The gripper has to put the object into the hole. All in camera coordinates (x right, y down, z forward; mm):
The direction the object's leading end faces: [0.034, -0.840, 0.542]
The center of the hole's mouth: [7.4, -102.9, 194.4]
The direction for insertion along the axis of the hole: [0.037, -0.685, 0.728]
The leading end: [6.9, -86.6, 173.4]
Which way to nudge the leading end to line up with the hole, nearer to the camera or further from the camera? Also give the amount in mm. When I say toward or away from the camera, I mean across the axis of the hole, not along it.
Further, 2.6 mm
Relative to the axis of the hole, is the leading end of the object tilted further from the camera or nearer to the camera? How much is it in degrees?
Nearer, 14 degrees
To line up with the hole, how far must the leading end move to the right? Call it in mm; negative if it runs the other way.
-0.4
